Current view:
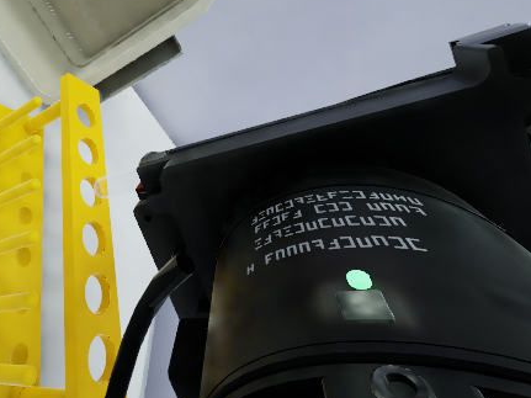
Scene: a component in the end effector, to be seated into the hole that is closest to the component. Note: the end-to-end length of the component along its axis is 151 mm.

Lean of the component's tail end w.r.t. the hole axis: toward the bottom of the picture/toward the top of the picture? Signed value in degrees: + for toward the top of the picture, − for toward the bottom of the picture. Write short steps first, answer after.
Leading end at (95, 189)
30 mm back along its center line: (131, 180)
If it were straight, that would be at (128, 177)
The difference has a component of 4.2 px toward the bottom of the picture
At about 1.54 px/mm, that's 4.2 / 1.54 = 2.7 mm
Its tail end leans asin(2.7 / 30) = 5° that way, so its leading end points toward the top of the picture
Answer: -5

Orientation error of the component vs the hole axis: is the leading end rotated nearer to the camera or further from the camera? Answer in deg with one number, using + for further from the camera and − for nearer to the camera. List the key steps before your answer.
If it were straight, the component would be seen about 51° from end-on
It's seen about 56° from end-on
Its tail end leans 56 - 51 = 5° further from the camera, so its leading end points nearer to the camera
Answer: -5
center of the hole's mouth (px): (91, 191)
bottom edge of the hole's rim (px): (96, 206)
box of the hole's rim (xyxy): [80, 176, 101, 206]
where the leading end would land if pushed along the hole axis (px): (91, 191)
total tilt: 7°
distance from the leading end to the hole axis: 0.2 mm
